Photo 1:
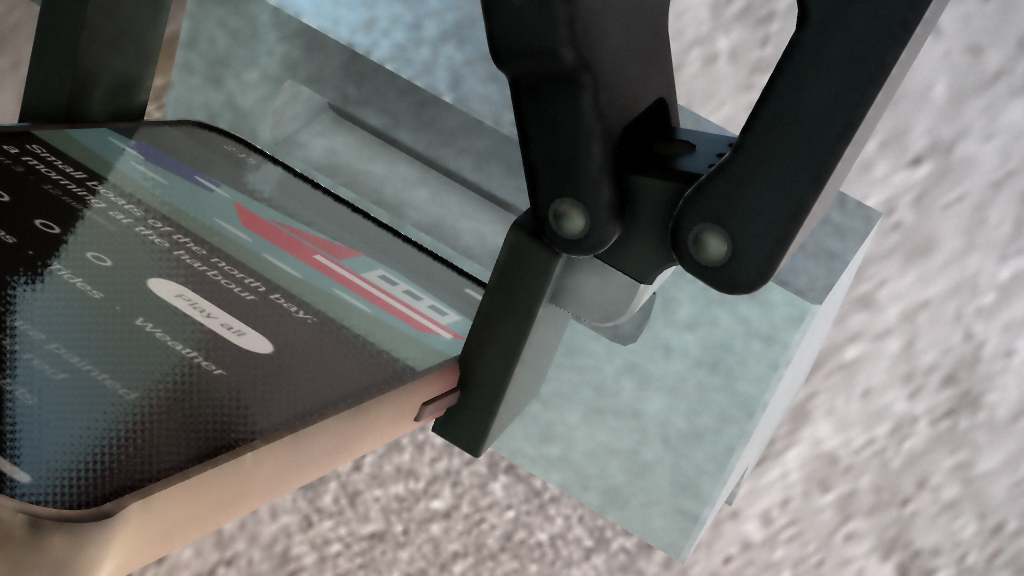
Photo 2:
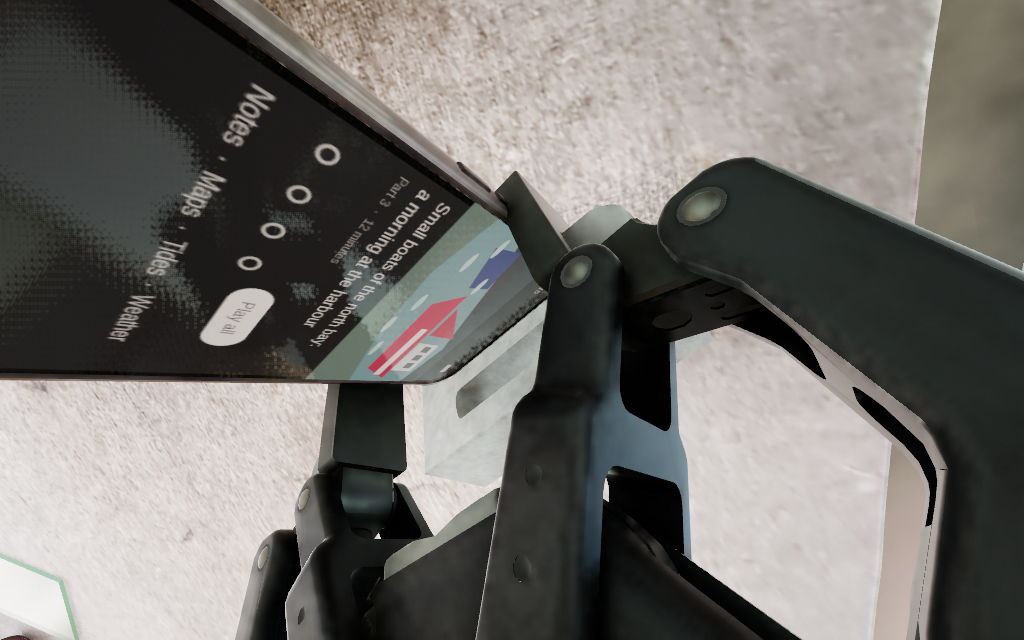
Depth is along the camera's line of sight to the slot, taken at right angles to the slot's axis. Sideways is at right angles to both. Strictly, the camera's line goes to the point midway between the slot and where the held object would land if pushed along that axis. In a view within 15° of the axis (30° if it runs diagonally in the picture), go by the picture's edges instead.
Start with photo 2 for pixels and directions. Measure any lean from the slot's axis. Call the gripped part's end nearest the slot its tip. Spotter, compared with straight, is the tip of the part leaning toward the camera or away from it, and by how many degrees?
Away from the camera, 20.0°
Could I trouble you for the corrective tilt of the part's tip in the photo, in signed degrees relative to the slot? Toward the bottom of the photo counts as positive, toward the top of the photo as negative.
+10.1°
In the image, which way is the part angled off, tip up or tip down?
Tip up
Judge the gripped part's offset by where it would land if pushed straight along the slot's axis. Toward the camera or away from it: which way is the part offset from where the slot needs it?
Toward
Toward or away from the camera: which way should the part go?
Away from the camera
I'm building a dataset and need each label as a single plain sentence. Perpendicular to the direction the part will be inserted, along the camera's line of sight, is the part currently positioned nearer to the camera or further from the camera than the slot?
It is positioned nearer to the camera.
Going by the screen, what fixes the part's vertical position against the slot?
Bring it lower
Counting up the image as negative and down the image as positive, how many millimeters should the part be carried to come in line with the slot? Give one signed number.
+7.8 mm
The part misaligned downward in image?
No
